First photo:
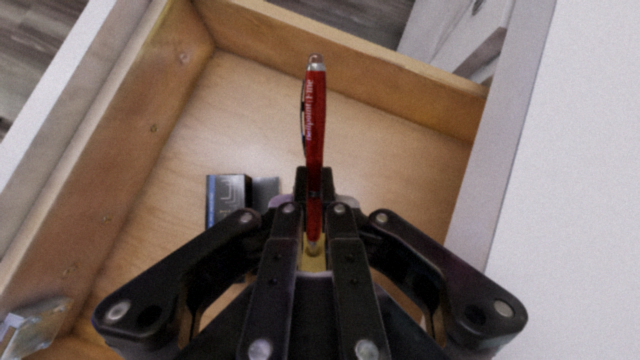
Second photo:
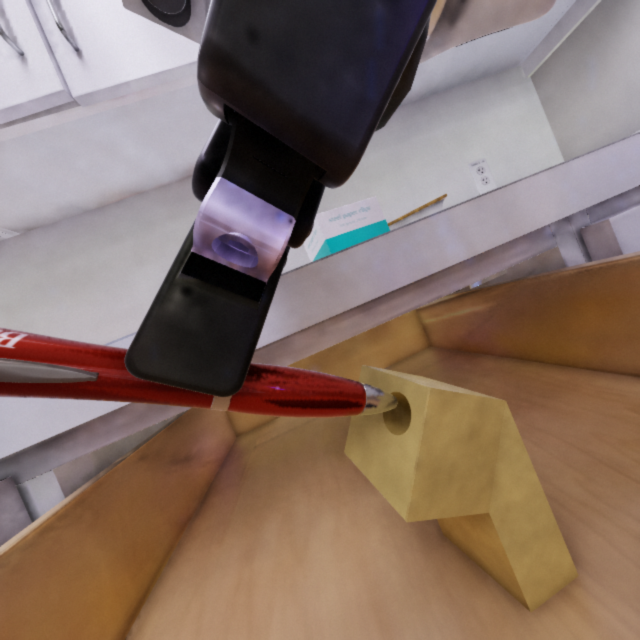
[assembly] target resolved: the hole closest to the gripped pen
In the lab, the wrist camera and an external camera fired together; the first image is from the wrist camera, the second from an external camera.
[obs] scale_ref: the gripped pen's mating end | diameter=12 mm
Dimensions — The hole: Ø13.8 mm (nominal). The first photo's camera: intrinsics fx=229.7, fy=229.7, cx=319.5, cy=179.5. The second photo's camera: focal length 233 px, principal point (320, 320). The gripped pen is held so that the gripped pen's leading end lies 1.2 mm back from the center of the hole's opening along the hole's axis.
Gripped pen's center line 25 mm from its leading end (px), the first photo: (313, 226)
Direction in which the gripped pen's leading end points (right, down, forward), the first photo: [-0.02, 0.90, 0.43]
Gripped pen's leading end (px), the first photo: (313, 252)
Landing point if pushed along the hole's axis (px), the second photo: (397, 402)
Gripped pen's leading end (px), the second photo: (394, 402)
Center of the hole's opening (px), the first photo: (313, 250)
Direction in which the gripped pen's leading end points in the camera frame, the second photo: [0.90, 0.22, 0.39]
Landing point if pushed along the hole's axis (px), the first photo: (313, 254)

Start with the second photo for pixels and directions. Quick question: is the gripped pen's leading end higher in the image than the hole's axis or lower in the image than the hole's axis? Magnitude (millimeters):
3.3 mm higher

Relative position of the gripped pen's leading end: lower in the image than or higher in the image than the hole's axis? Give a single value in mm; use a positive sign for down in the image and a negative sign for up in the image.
-3.3
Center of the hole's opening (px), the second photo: (395, 412)
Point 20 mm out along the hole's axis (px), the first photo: (314, 230)
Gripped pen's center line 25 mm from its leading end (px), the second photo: (329, 395)

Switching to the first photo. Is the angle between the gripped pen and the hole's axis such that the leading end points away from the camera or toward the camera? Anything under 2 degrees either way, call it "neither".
neither
